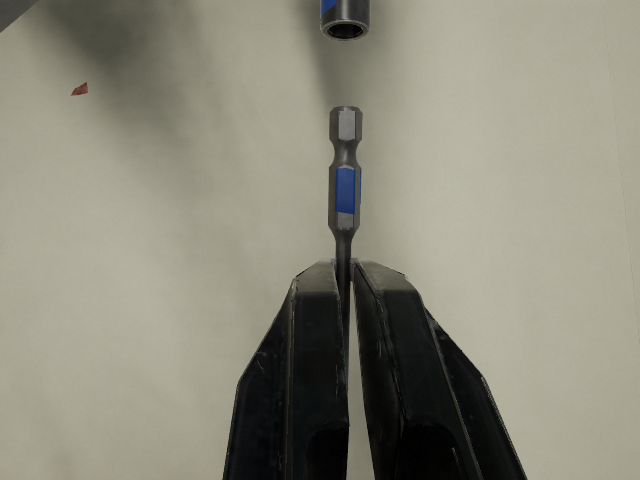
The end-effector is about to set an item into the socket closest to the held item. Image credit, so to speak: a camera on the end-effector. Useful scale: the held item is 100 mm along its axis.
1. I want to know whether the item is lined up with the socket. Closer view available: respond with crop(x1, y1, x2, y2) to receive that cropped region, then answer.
crop(200, 0, 450, 250)
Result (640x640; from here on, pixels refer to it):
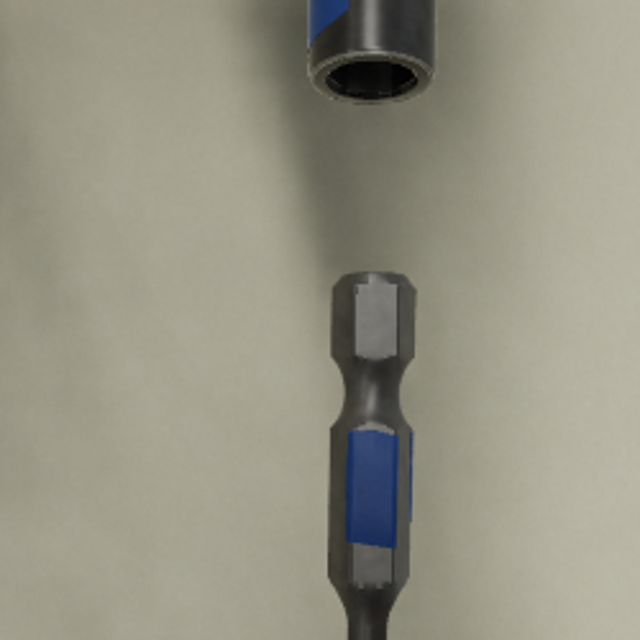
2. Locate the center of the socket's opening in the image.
[372, 80]
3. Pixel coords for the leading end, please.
[374, 275]
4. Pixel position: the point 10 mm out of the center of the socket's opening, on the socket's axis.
[370, 205]
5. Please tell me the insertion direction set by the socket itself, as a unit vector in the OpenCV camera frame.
[0.01, -1.00, -0.03]
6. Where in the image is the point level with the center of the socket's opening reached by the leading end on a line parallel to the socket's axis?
[377, 94]
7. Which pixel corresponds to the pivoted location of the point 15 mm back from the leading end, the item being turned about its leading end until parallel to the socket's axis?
[371, 455]
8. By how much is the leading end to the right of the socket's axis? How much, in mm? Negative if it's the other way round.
0
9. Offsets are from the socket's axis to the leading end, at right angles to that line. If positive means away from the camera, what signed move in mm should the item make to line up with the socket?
-3 mm
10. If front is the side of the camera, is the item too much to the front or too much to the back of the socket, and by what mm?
Too much to the back, 3 mm.
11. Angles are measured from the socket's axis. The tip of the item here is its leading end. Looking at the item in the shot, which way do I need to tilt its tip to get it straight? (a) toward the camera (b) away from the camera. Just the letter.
b
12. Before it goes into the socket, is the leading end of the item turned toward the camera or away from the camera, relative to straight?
toward
